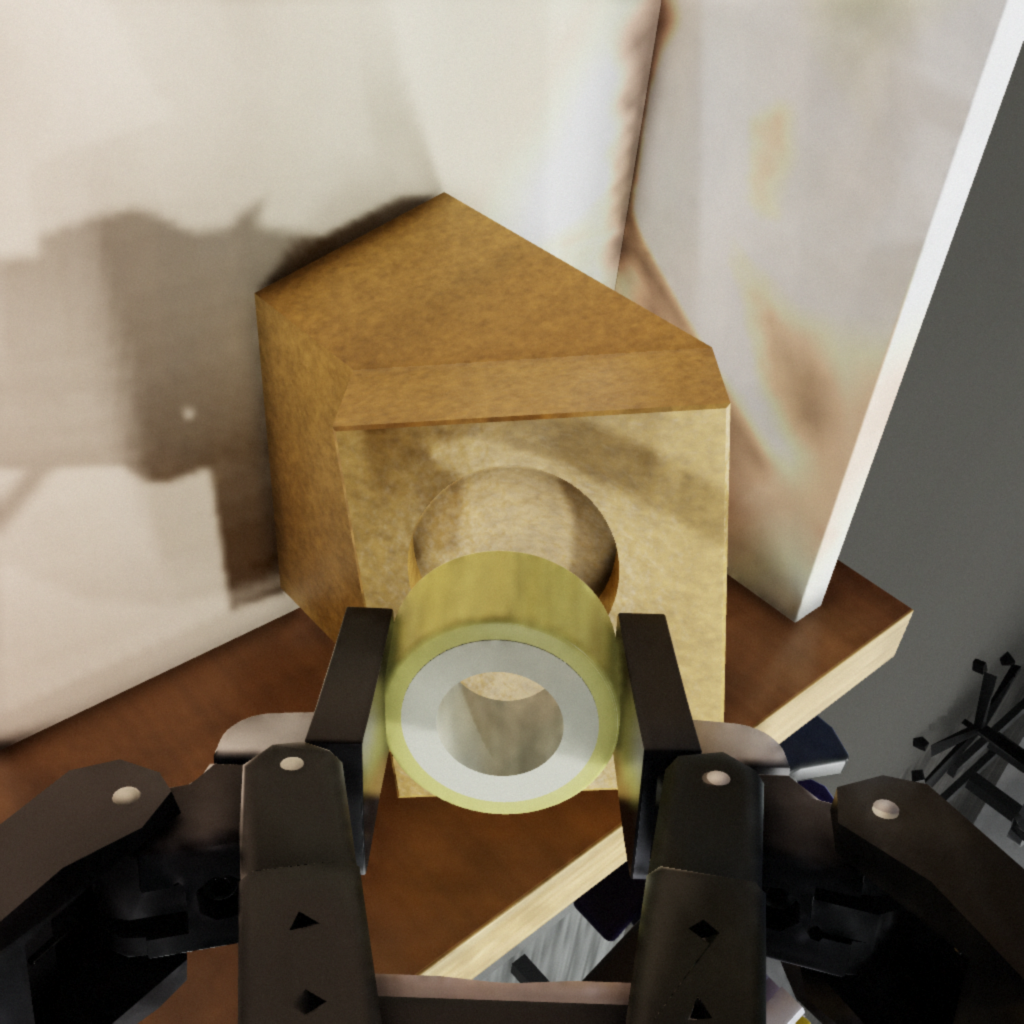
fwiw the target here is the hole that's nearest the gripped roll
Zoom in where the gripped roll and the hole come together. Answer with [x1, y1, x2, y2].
[300, 340, 760, 800]
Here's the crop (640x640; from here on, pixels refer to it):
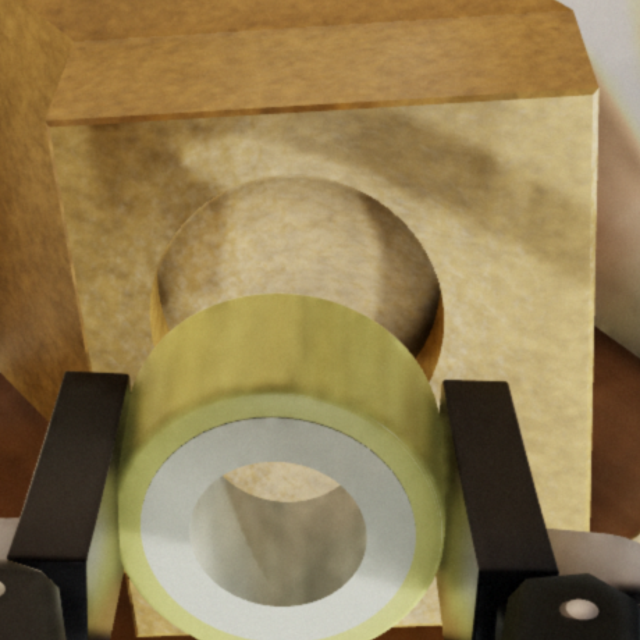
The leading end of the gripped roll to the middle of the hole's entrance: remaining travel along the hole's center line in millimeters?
26.7 mm
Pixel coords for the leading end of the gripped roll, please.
(284, 433)
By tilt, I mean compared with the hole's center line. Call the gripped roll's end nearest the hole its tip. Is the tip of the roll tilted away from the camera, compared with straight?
No
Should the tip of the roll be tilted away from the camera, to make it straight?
Yes
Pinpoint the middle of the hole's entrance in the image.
(296, 324)
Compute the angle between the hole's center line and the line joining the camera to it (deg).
33.5°
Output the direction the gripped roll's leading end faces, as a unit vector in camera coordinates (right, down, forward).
[0.02, -0.58, 0.82]
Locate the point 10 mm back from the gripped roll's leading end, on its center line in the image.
(281, 494)
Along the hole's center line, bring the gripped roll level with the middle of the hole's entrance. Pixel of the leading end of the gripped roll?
(291, 306)
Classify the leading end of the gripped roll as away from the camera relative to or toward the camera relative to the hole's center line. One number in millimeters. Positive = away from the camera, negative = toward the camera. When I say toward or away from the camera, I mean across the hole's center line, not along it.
-2.7
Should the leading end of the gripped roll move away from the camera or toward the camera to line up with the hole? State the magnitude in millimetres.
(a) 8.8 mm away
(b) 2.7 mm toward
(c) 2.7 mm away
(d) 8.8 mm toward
c
